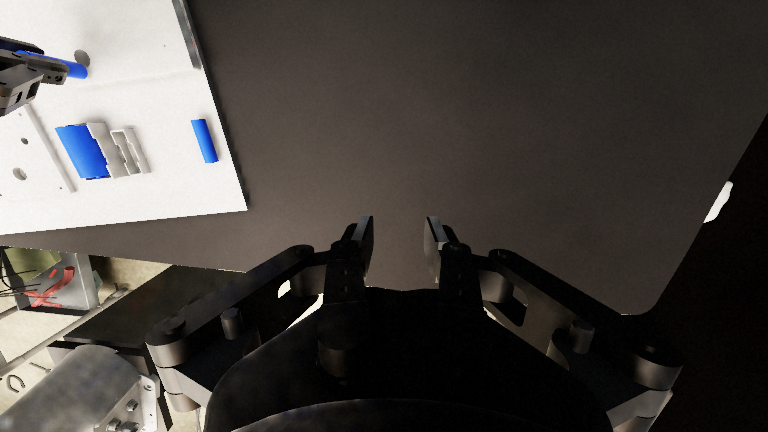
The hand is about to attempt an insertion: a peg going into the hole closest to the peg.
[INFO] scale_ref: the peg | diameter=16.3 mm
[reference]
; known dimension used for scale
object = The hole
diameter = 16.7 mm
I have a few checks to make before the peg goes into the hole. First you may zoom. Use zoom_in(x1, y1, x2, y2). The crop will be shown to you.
zoom_in(40, 10, 140, 110)
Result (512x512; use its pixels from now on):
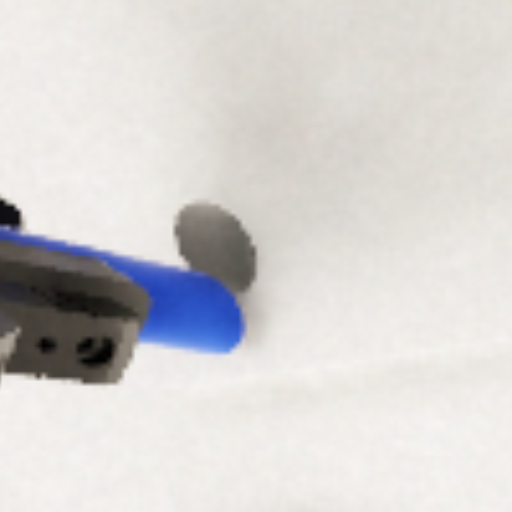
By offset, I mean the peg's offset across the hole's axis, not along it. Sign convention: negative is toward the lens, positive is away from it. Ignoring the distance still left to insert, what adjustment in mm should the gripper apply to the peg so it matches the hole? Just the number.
-2.8
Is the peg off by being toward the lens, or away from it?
Away from the lens, 2.8 mm.
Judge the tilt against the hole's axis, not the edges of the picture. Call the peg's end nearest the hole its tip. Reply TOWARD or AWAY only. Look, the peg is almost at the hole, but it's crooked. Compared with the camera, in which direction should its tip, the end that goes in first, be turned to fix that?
TOWARD
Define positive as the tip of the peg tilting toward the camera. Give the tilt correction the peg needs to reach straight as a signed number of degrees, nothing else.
6
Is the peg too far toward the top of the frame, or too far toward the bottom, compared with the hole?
Too far toward the bottom
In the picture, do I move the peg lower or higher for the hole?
Move it higher in the picture.
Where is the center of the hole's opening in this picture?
[215, 247]
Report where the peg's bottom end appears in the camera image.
[202, 313]
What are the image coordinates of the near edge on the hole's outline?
[255, 254]
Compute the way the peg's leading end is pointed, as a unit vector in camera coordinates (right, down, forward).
[-0.07, -0.32, 0.95]
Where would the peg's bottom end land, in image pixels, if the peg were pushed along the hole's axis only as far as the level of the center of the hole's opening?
[217, 315]
